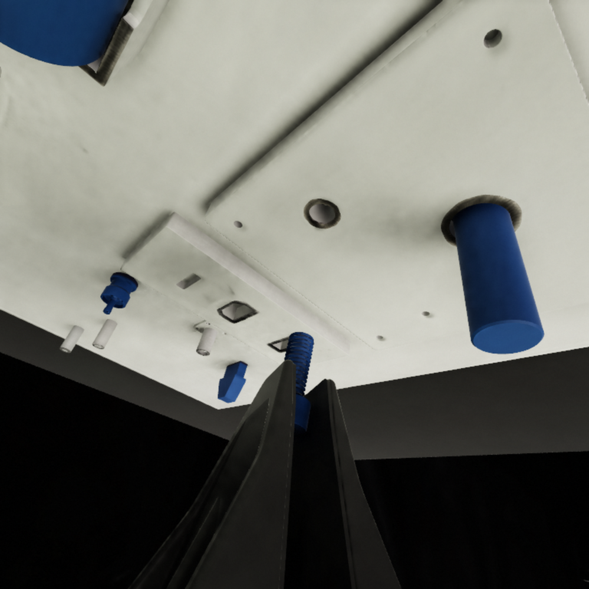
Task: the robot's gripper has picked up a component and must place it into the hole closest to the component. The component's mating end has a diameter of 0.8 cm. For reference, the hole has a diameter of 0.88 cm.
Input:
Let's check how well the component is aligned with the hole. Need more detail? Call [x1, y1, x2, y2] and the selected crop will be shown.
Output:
[200, 190, 430, 420]
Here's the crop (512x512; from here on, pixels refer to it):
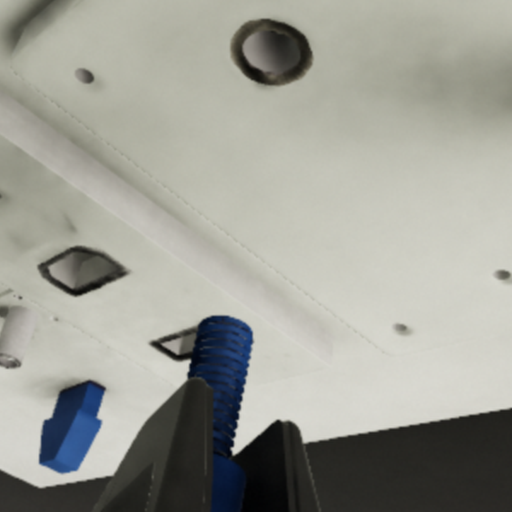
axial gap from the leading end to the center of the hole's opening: 38.7 mm
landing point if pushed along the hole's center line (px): (268, 131)
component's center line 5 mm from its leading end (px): (220, 361)

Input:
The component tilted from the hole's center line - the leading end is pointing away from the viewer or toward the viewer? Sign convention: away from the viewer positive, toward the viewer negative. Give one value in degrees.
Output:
+1
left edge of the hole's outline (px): (242, 47)
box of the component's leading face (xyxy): [198, 315, 254, 344]
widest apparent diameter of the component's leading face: 57 px
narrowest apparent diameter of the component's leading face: 28 px

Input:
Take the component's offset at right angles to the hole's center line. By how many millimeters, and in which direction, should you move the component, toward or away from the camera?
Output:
17.0 mm toward the camera
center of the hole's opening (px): (271, 53)
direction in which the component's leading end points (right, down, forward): [0.19, -0.79, 0.58]
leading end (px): (226, 330)
